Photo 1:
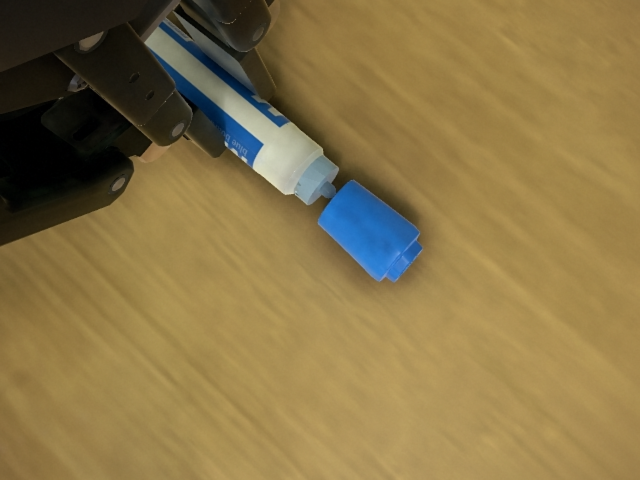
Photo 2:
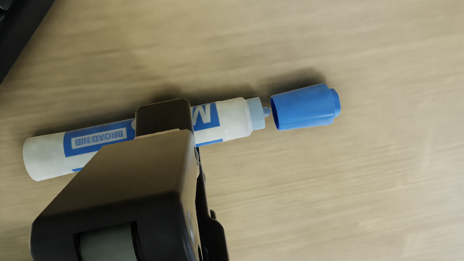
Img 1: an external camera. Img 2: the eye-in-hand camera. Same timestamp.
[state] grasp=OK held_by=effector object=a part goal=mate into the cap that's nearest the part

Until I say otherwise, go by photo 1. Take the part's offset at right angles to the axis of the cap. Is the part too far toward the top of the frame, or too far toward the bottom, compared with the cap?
Too far toward the top
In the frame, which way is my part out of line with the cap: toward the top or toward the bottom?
top
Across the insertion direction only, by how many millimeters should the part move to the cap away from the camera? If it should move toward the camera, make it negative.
-1 mm
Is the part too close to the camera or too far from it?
Too far
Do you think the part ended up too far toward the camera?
No
